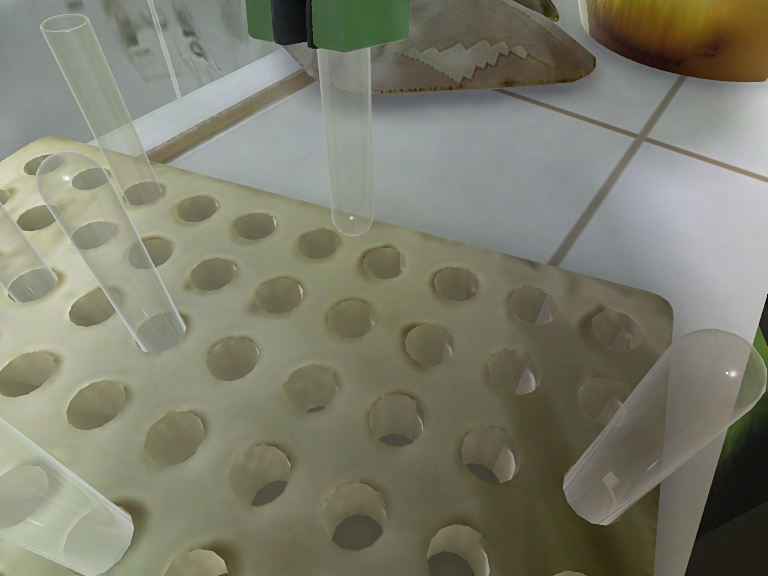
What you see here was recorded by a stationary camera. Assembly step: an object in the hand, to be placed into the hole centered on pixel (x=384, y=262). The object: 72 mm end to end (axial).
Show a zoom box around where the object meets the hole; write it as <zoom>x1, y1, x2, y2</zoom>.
<zoom>270, 70, 530, 330</zoom>
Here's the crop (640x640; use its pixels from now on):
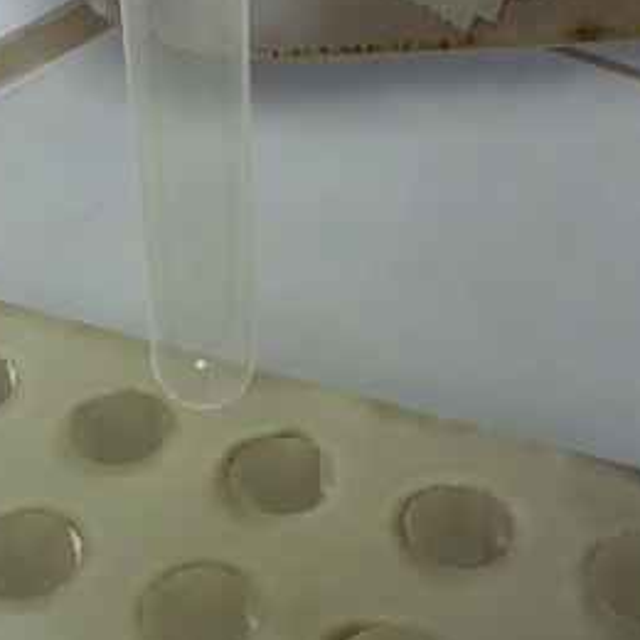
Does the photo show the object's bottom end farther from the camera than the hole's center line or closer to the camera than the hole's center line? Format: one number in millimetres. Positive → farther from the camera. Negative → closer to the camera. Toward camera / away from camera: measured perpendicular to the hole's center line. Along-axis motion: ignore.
4.7
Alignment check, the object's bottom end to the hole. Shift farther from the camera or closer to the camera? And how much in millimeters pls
Closer, 4.7 mm
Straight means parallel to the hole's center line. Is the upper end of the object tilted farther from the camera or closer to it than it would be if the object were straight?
farther
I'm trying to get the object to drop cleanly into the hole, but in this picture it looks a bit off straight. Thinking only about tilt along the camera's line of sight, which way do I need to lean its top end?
Toward the camera
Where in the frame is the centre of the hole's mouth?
[282, 474]
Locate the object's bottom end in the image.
[206, 400]
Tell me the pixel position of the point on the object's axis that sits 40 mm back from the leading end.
[185, 35]
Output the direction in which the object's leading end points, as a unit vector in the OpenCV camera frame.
[0.01, 0.75, 0.66]
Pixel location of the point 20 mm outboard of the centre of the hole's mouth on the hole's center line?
[284, 339]
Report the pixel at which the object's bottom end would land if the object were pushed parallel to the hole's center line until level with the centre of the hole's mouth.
[208, 447]
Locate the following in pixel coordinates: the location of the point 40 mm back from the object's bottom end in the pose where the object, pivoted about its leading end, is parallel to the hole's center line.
[187, 61]
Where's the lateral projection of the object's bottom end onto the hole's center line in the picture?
[283, 427]
